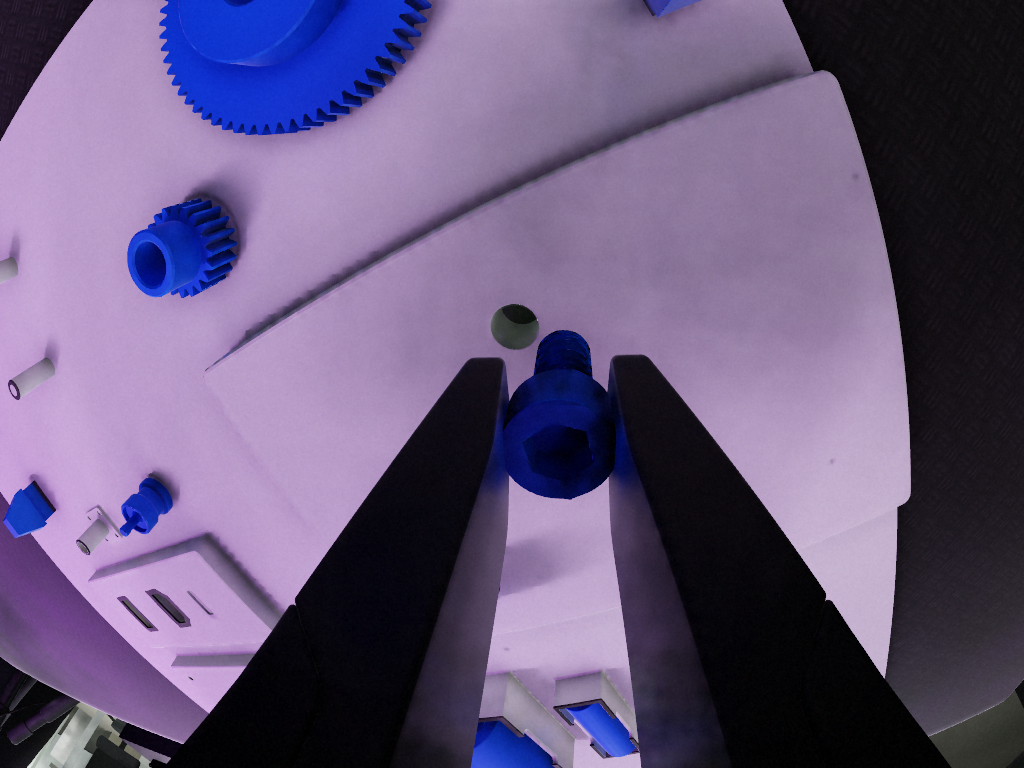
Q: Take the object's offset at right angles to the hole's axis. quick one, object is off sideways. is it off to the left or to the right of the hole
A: to the right
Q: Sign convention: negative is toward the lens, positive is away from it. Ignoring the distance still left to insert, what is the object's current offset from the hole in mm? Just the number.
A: -3.9
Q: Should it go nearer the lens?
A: No
